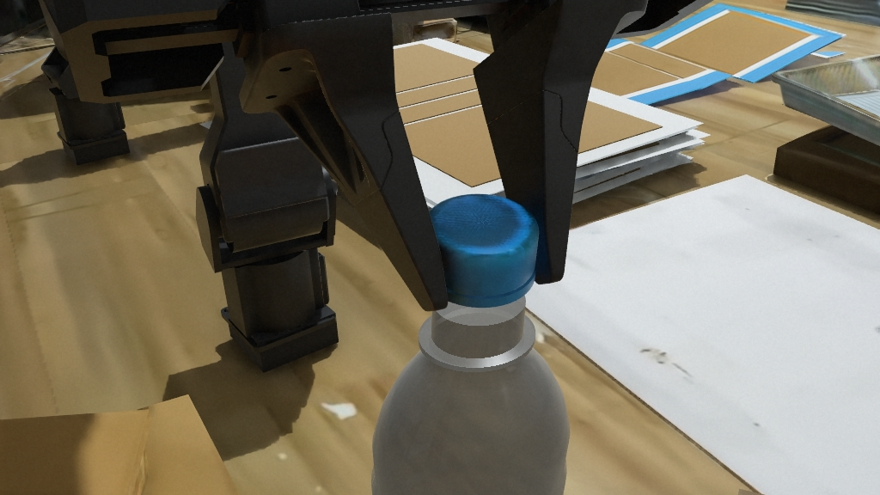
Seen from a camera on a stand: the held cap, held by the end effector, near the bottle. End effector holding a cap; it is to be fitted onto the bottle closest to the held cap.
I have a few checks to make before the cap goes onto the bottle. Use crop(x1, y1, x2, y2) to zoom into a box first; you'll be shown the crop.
crop(390, 180, 590, 380)
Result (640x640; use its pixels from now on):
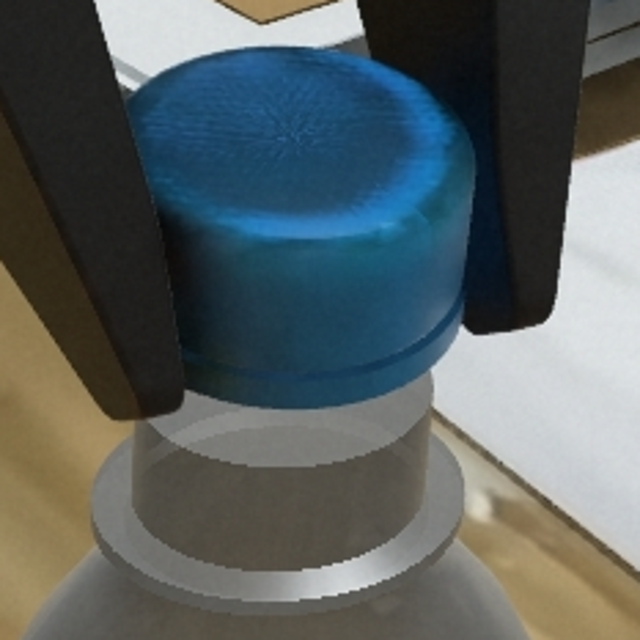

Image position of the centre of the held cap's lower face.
(279, 291)

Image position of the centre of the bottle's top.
(284, 384)

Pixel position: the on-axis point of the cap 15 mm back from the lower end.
(289, 149)

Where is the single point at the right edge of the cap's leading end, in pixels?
(463, 299)

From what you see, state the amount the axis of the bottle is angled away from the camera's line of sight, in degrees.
58°

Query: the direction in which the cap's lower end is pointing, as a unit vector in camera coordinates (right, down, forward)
[-0.03, 0.81, 0.59]

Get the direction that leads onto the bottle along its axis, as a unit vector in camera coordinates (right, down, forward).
[0.03, 0.88, 0.47]

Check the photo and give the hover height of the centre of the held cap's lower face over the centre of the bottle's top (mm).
8.0 mm

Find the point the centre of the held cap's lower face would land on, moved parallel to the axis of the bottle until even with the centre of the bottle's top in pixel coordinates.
(279, 370)

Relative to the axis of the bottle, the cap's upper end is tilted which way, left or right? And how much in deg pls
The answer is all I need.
Right, 4°

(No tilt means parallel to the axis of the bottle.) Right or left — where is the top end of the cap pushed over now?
It is pushed over to the right.

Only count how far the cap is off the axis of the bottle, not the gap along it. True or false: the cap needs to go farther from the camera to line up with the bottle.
False

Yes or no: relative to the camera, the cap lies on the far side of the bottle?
Yes

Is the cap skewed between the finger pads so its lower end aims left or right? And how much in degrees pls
Right, 1°

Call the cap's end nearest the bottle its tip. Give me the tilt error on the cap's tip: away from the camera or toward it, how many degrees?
Away from the camera, 8°

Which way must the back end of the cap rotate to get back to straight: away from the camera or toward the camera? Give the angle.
Away from the camera, 8°

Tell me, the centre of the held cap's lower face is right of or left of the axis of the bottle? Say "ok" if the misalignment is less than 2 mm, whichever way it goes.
ok
